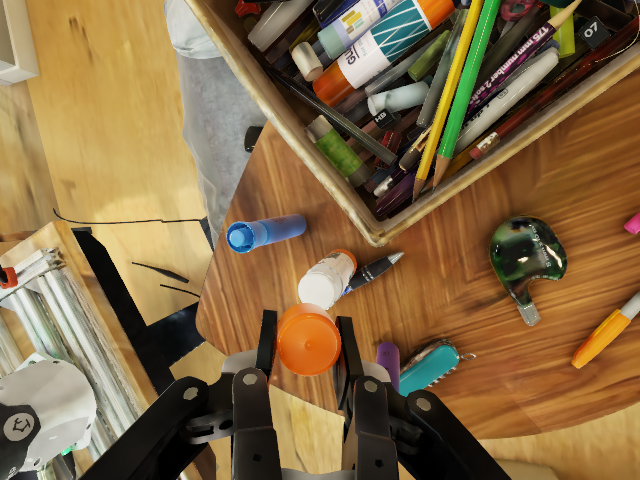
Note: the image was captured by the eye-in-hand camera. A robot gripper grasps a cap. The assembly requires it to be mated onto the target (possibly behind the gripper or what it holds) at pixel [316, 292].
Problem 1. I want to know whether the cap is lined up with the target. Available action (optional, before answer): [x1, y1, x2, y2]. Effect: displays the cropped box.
[250, 220, 400, 370]
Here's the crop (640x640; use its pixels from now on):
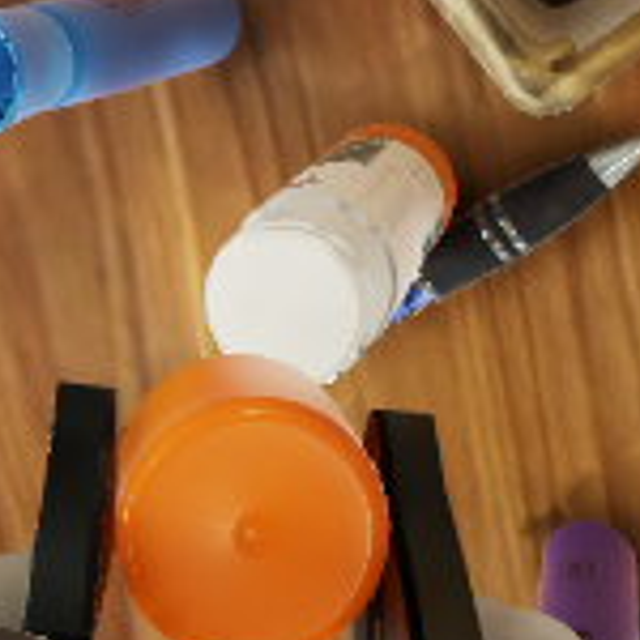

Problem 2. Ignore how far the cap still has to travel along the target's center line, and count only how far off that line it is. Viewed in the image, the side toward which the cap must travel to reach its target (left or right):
Left

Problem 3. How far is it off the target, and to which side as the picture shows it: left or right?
3 mm to the right

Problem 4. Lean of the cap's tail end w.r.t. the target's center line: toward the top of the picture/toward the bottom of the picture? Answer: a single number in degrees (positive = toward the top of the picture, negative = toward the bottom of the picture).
7

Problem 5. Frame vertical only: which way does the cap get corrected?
Toward the top

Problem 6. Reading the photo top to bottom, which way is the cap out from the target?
Toward the bottom
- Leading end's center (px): (237, 470)
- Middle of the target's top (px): (283, 310)
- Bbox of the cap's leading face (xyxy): [117, 353, 354, 587]
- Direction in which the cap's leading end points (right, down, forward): [-0.14, 0.00, 0.99]
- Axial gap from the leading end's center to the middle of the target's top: 0.037 m
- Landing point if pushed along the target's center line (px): (301, 372)
